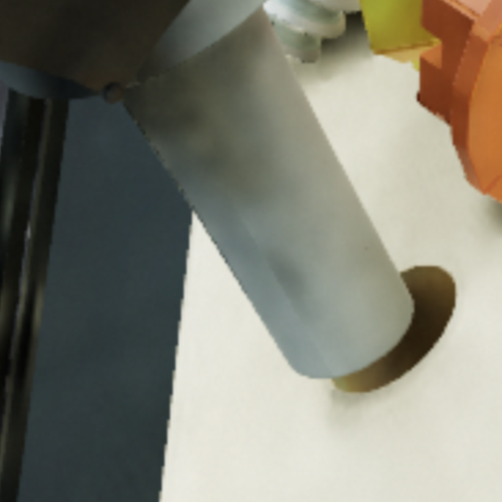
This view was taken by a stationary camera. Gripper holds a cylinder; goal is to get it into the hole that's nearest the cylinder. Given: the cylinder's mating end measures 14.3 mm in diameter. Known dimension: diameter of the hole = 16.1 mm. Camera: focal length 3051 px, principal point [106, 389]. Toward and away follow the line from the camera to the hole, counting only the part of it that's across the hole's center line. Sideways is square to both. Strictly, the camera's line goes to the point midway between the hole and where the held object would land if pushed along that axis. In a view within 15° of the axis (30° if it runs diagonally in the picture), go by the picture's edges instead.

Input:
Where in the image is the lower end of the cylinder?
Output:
[350, 331]

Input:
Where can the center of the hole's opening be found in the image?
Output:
[390, 328]

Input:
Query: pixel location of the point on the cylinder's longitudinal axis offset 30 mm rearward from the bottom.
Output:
[221, 106]

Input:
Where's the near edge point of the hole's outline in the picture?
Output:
[422, 359]

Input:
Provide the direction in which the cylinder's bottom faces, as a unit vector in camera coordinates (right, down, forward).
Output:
[0.45, 0.70, 0.56]

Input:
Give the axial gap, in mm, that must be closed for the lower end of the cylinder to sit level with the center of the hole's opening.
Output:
4.5 mm

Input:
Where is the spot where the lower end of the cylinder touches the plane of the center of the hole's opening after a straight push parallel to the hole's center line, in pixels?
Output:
[376, 358]

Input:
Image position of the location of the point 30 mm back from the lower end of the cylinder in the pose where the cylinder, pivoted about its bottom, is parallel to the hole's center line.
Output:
[160, 142]

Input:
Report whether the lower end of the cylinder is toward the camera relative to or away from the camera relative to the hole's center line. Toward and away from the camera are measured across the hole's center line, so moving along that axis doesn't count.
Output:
toward

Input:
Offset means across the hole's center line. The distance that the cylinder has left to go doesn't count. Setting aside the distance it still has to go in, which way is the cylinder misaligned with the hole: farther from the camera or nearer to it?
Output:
Nearer

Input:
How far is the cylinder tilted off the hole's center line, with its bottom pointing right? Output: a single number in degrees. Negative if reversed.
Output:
-12

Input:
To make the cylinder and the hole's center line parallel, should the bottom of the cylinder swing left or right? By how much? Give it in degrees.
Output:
right, 12°

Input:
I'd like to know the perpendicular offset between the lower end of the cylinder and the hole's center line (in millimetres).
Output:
3.8 mm
